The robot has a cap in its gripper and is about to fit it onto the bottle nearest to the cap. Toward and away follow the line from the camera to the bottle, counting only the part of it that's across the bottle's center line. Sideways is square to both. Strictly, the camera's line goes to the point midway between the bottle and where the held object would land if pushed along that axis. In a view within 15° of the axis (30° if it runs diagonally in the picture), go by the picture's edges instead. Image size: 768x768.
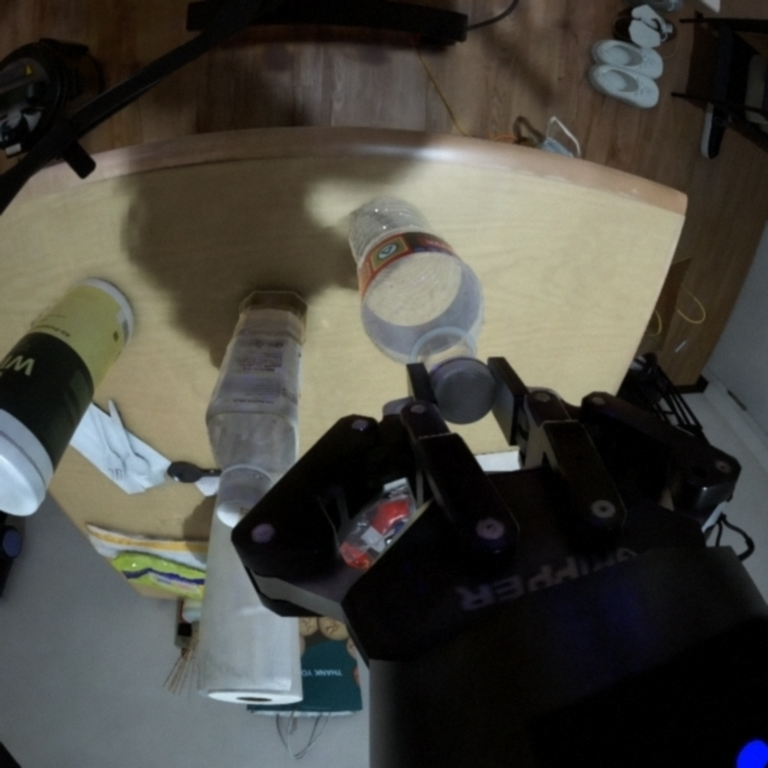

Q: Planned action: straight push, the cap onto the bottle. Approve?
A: No. Tilt the cap's rear end 15.7° away from the camera, pivoting on its leading end. Shift the cap 0.06 cm towards the camera. Then guide it straight on.
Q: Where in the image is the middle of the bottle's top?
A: (449, 366)
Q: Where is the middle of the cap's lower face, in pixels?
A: (458, 386)
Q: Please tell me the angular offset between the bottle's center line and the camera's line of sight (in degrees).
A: 39.8°
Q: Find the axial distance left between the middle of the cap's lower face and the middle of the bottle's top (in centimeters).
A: 1.36 cm
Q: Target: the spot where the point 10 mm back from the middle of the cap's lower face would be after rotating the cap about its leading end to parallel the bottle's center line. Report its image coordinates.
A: (465, 402)
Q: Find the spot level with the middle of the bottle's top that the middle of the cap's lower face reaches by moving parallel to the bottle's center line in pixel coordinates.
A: (450, 367)
